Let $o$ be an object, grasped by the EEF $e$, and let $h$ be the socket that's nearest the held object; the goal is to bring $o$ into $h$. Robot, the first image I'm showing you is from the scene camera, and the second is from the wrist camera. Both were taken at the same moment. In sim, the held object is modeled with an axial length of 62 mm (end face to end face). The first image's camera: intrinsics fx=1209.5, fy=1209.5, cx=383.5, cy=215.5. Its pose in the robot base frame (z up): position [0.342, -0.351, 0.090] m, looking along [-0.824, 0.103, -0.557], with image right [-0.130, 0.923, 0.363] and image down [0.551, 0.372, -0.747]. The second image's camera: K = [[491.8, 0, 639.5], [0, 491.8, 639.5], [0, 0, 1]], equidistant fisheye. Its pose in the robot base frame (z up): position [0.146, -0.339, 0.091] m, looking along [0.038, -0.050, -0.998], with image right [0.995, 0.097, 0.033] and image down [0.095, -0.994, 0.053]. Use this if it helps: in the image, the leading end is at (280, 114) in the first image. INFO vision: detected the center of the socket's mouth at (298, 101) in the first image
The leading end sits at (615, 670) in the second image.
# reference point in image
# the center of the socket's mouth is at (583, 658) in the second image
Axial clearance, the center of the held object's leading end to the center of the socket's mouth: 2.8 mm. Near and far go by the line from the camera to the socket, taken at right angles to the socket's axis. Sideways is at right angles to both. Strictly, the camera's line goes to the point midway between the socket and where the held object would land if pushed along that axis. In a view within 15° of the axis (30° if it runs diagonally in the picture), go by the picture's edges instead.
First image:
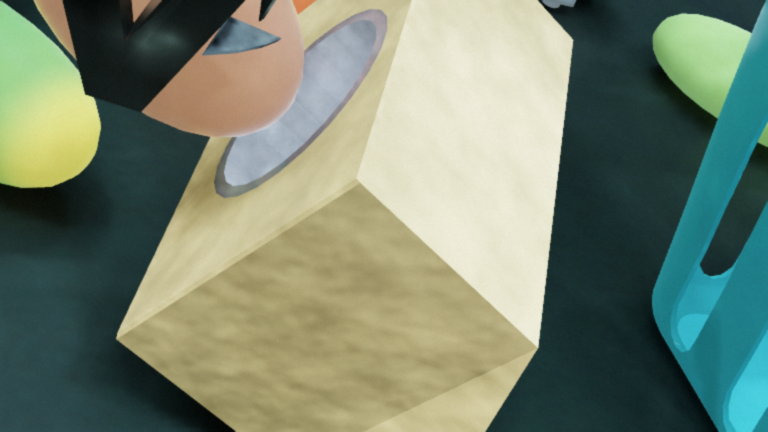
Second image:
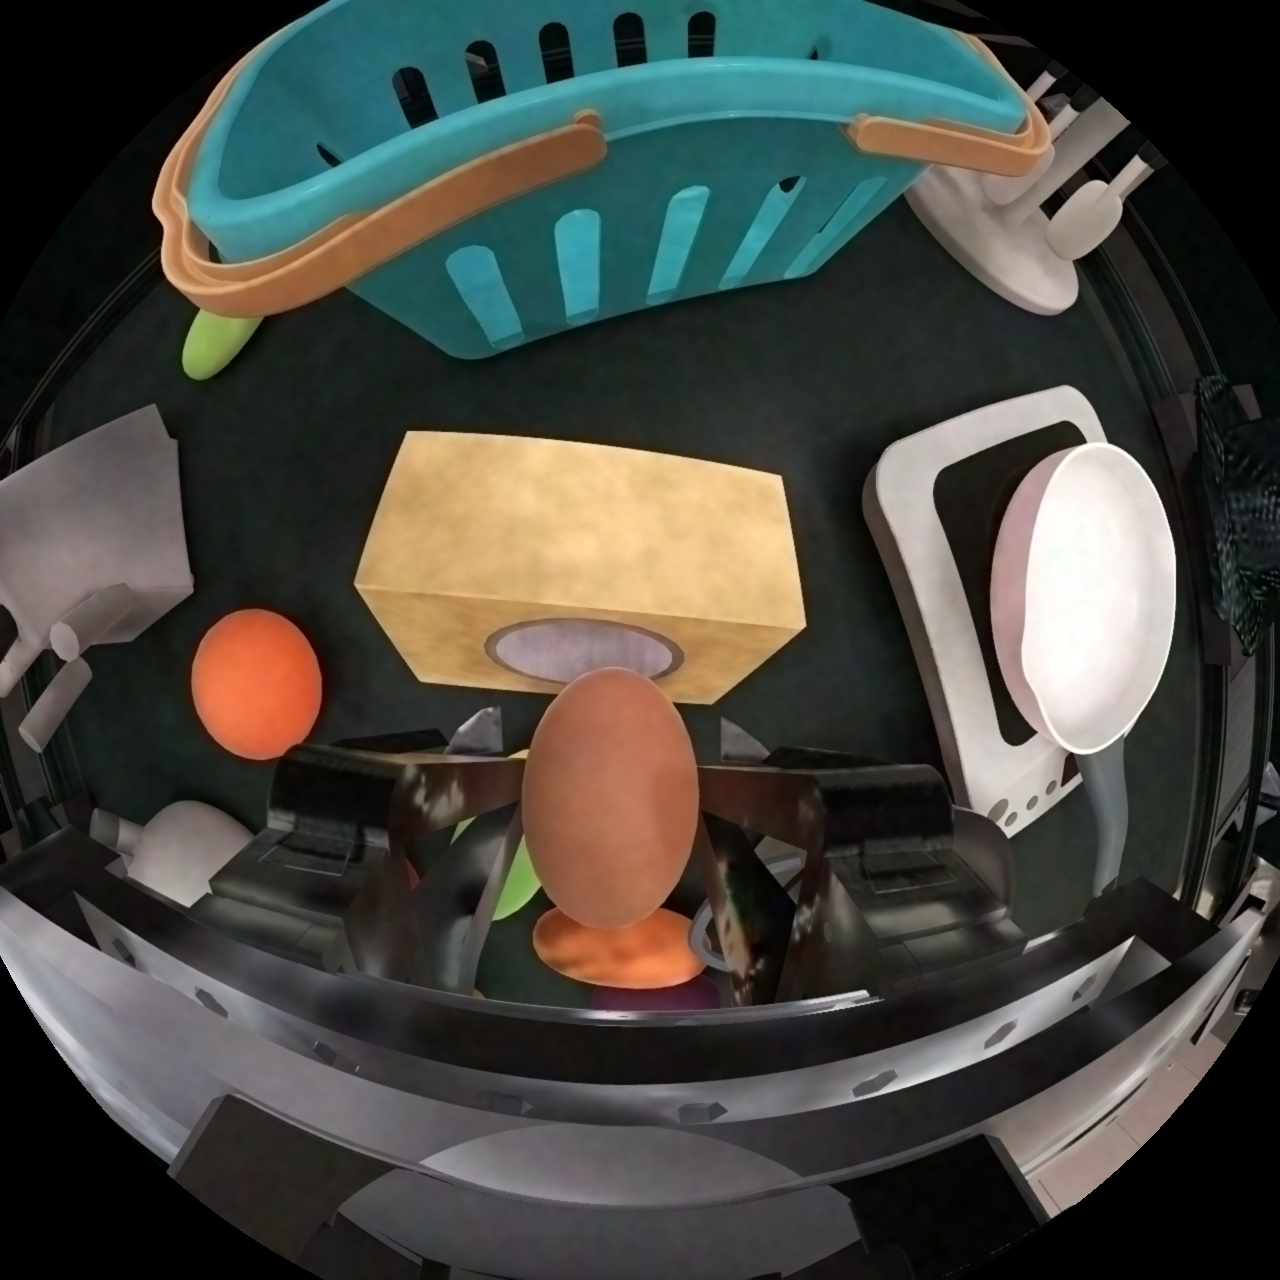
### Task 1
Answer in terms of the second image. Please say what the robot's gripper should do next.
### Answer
Swing the object's rear end 3° to the far side, pivoting on its leading end. Shift the object 8 mm left. Then slide it straight in.
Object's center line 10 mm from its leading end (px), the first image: (244, 76)
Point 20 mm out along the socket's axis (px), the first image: (223, 30)
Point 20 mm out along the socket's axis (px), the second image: (579, 737)
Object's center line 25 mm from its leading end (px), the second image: (612, 770)
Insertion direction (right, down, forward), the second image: [0.01, -0.92, 0.39]
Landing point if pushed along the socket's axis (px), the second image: (616, 660)
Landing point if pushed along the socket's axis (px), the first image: (290, 124)

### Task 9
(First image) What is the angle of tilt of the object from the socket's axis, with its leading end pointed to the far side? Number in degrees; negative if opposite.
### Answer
1

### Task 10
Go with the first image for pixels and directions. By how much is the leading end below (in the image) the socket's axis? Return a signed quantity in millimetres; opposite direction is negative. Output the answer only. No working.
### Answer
4

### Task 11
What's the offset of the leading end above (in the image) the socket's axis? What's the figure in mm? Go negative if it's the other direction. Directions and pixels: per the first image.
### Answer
-4
